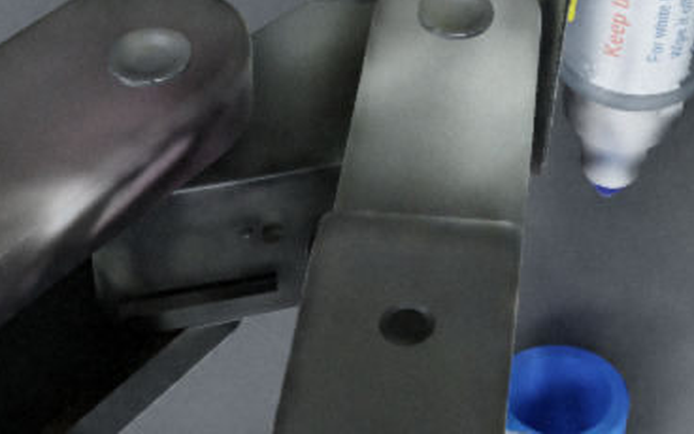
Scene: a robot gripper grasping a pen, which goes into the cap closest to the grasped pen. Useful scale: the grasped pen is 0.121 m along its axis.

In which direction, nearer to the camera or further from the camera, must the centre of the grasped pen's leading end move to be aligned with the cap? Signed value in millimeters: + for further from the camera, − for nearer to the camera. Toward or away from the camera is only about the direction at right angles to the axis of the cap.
0
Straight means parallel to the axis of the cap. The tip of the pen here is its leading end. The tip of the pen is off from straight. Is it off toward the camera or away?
away
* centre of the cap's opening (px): [559, 394]
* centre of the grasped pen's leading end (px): [606, 192]
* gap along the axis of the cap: 32 mm
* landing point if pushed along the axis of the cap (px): [572, 397]
